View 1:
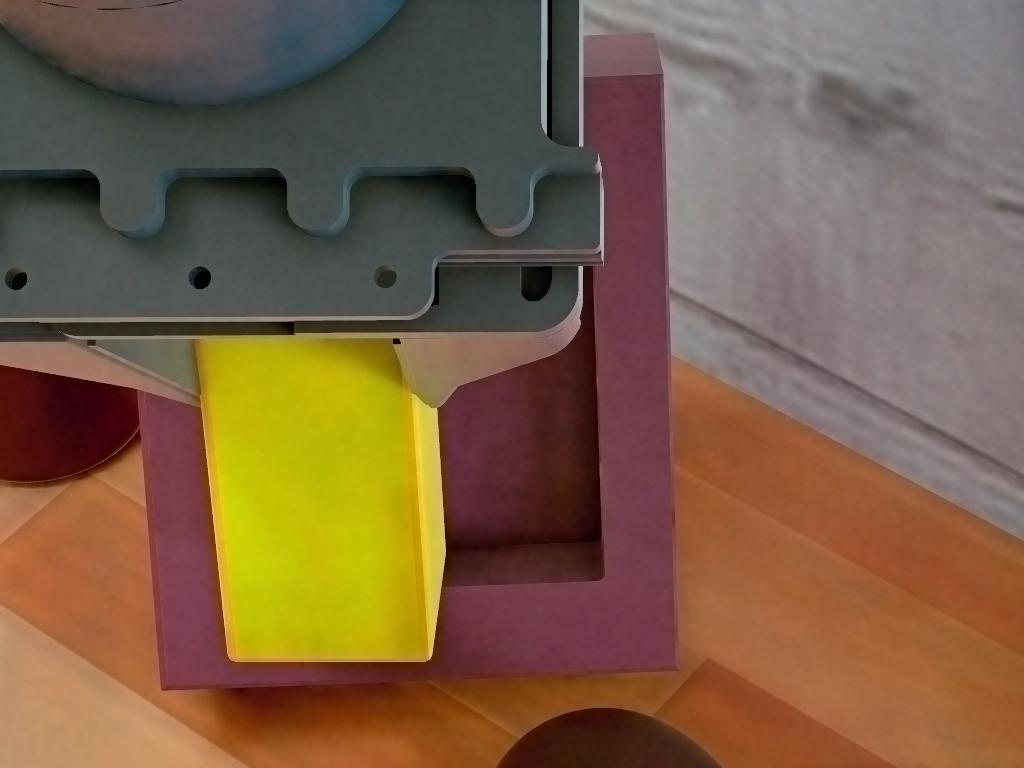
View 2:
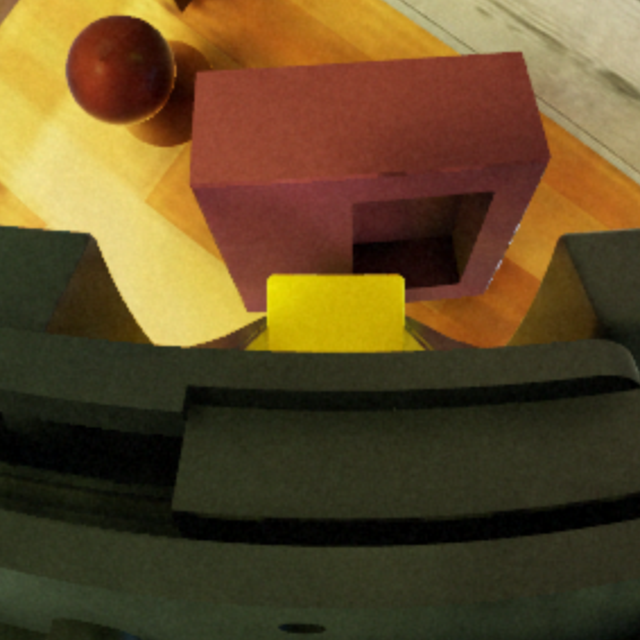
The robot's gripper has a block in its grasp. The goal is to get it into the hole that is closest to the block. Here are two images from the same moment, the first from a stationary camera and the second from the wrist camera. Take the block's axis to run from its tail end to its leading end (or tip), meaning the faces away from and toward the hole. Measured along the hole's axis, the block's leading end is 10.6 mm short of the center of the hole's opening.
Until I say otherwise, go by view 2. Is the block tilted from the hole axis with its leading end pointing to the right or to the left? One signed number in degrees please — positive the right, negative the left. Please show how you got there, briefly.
Leading end at [337, 288]
10 mm back along its center line: [337, 327]
If it were straight, that would be at [339, 325]
The difference has a component of 3.4 px to the left
At about 4.04 px/mm, that's 3.4 / 4.04 = 0.8 mm
Its tail end leans asin(0.8 / 10) = 5° that way, so its leading end points to the right
Answer: 5

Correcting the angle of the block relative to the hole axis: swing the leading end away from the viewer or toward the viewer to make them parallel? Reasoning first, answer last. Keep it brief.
Leading end at [337, 288]
10 mm back along its center line: [337, 327]
If it were straight, that would be at [339, 325]
The difference has a component of 2.5 px away from the viewer
At about 1.11 px/mm, that's 2.5 / 1.11 = 2.3 mm
Its tail end leans asin(2.3 / 10) = 13° that way, so its leading end points toward the viewer
Answer: away

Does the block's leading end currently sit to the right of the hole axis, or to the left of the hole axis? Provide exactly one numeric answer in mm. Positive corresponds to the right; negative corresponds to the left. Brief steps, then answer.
Leading end at [337, 288], hole at [414, 250]
Gap along the axis ≈ 10.6 mm
Pushed straight in, it lands at [334, 250]
Its miss has a component of 79.5 px to the left
Scale that way ≈ 3.82 px/mm
Offset = 79.5 / 3.82 = 20.8 mm
Answer: -20.8

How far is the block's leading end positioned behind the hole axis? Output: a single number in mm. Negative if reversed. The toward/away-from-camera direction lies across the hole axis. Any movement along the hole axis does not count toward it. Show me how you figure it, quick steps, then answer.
View 2: leading end at [337, 288], hole at [414, 250]
View 1: leading end at [335, 378], hole at [485, 380]
Let g be the gap along the axis, d the offset away from view 2's camera, and s the offset to the right in view 2
s ≈ -20.8 mm
In view 2 it looks 7.3 mm out along the axis: 0.93 g + 0.37 d + 0.02 s = 7.3
In view 1 it looks 0.1 mm out along the axis: 0.3 g + 0.95 d - 0.11 s = 0.1
Solving: g = 10.5 mm, d = -5.6 mm
Answer: -5.6
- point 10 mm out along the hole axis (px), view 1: [485, 401]
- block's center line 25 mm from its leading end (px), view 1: [316, 473]
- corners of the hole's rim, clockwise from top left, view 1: [360, 171], [591, 161], [605, 580], [383, 589]
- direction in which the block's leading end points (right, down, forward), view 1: [0.06, -0.51, 0.86]
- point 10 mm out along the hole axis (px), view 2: [418, 285]
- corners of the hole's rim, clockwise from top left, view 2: [351, 203], [495, 190], [459, 283], [352, 293]
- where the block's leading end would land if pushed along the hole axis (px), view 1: [339, 356]
